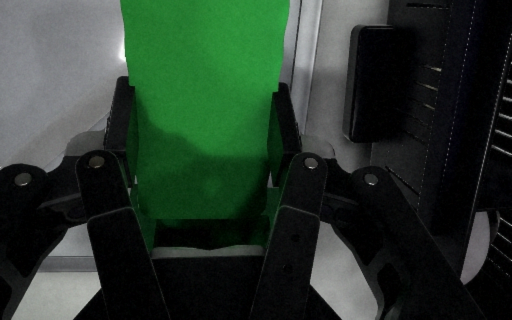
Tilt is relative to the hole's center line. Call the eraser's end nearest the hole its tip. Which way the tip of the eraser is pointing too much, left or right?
It points too much to the right.
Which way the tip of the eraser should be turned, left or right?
It should be turned to the left.
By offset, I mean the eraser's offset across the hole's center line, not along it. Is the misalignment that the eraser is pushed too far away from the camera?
Yes
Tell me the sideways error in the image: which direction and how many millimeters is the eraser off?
Left, 6.1 mm
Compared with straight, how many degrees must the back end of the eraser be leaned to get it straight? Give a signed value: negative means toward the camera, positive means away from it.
-22°
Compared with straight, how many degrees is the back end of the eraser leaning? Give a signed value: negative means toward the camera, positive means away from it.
+22°
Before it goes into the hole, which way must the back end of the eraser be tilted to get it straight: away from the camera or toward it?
The back end must be tilted 22° toward the camera.
